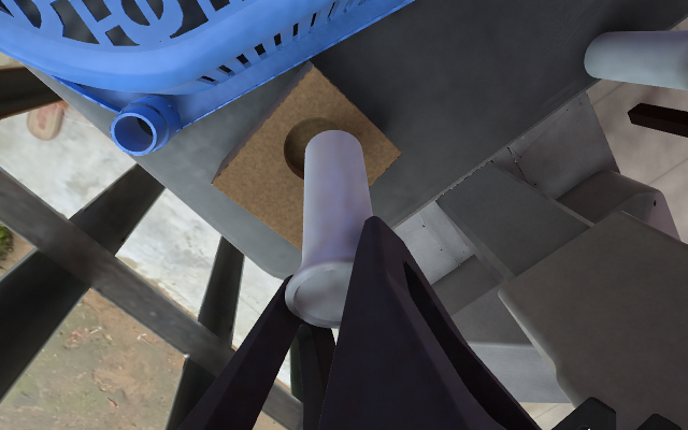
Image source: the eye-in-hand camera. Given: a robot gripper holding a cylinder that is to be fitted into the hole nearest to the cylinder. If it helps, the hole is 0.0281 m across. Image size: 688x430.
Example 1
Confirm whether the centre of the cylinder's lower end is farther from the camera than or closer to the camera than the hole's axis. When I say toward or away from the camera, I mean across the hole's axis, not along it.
Closer
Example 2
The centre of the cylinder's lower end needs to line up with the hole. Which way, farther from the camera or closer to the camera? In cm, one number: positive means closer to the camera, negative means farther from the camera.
-0.13
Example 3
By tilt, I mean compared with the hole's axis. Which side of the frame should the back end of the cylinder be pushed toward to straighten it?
Right
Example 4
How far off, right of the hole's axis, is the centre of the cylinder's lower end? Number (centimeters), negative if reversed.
+0.60
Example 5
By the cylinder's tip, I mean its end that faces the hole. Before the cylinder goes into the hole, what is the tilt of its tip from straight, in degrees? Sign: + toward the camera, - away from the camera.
+18°
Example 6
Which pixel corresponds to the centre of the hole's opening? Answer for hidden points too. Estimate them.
(317, 150)
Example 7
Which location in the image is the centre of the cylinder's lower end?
(333, 153)
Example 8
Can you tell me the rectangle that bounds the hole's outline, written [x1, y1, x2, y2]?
[283, 117, 349, 181]
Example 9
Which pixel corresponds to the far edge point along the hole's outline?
(328, 180)
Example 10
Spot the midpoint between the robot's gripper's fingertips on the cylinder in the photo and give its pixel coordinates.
(341, 259)
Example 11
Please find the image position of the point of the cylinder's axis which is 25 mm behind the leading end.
(336, 197)
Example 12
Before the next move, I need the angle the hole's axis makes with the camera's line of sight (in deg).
16
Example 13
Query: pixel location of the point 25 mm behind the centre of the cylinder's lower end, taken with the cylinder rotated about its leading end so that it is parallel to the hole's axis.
(342, 174)
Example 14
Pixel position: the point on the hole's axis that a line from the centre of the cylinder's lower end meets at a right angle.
(320, 162)
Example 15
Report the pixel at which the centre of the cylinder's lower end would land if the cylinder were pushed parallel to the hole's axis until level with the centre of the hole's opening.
(329, 143)
